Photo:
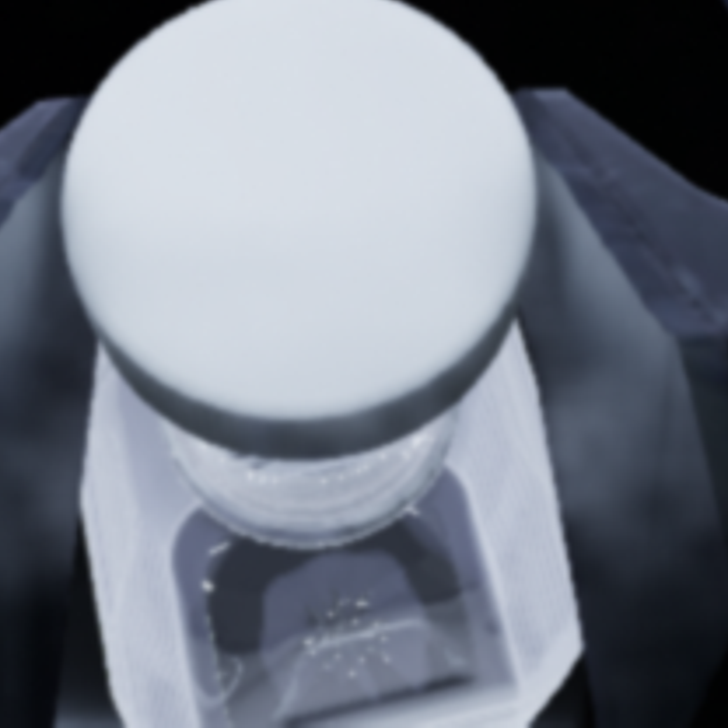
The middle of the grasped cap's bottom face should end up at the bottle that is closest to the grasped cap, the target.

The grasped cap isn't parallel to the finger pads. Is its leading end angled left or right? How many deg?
Left, 1°
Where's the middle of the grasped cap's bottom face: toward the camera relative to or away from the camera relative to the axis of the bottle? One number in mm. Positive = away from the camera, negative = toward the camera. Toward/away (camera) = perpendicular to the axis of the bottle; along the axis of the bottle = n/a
-10
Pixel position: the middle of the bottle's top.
(302, 350)
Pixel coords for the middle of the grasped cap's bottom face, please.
(304, 240)
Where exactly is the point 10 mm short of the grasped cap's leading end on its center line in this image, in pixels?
(299, 194)
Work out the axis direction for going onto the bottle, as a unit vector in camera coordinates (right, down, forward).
[0.02, 0.46, 0.89]
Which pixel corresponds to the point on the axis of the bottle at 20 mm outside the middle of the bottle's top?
(294, 294)
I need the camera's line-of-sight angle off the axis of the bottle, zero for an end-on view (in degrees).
19°
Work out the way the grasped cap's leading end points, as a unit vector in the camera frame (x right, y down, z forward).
[0.01, 0.46, 0.89]
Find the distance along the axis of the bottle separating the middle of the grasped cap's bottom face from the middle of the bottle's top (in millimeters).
60 mm
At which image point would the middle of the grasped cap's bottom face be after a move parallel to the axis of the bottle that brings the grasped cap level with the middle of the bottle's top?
(326, 426)
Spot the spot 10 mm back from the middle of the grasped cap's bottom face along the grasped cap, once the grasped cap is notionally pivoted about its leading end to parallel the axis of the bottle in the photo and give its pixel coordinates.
(298, 194)
